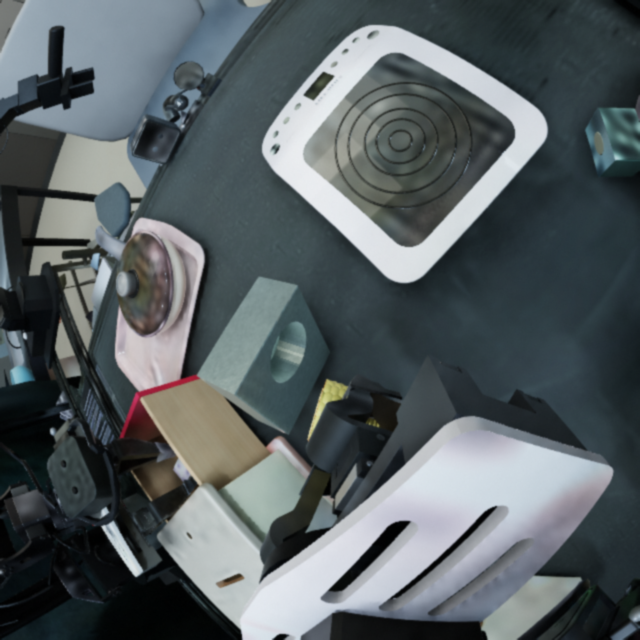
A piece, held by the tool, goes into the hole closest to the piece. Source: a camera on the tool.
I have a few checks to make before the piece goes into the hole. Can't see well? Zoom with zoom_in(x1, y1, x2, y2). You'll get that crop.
zoom_in(90, 210, 390, 510)
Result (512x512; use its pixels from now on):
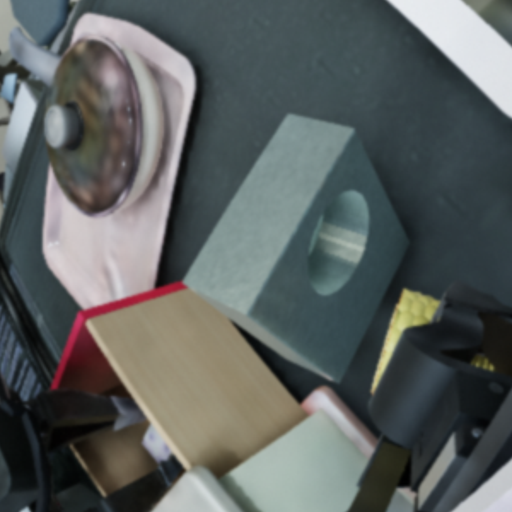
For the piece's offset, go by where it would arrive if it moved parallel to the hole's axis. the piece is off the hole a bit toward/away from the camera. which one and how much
toward, 24.7 mm
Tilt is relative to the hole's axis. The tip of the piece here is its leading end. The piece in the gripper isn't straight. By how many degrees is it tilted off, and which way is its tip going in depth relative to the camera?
20°, tip toward the camera
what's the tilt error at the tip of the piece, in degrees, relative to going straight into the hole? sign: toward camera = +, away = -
+20°
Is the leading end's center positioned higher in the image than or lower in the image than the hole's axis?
Lower
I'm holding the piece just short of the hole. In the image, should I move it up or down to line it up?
up
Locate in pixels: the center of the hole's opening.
[340, 243]
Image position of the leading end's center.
[384, 348]
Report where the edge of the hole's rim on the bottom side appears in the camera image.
[320, 294]
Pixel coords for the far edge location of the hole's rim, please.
[362, 254]
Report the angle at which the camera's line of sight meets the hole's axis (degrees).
61 degrees
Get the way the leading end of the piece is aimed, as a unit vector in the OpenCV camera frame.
[-0.96, -0.26, 0.08]
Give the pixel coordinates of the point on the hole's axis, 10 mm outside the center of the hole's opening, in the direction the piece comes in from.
[363, 251]
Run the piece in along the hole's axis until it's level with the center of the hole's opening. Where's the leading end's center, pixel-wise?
[279, 303]
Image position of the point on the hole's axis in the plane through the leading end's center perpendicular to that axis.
[438, 276]
